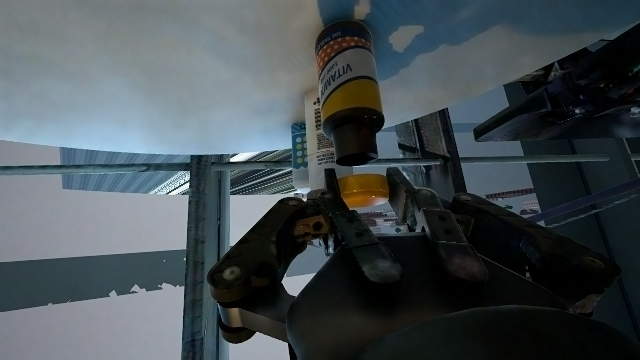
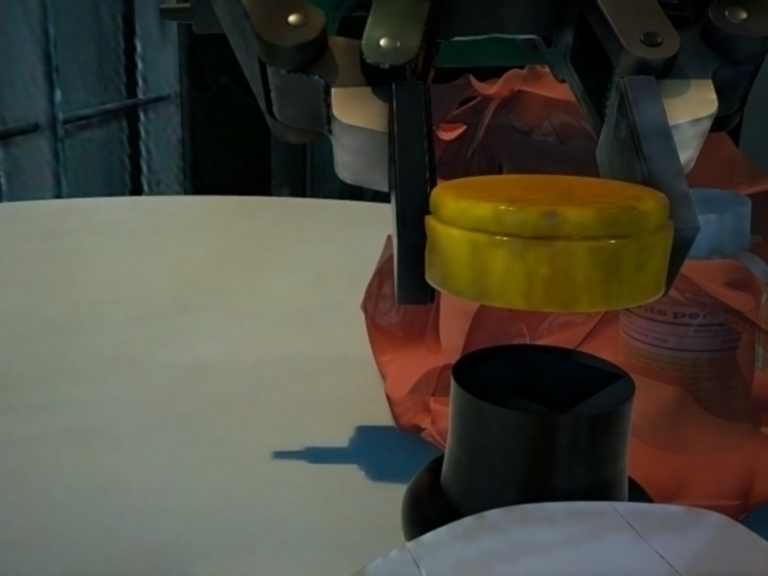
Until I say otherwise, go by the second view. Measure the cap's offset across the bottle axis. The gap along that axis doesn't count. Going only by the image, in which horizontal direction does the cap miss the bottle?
Leftward
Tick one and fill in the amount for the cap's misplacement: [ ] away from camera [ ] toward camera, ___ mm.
Away from camera, 1.8 mm
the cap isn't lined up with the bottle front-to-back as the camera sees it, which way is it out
back, away from the camera
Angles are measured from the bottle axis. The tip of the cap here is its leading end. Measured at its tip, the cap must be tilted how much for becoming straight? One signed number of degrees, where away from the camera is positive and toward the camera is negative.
+2.3°
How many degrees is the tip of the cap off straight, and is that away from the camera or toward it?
2.3°, toward the camera
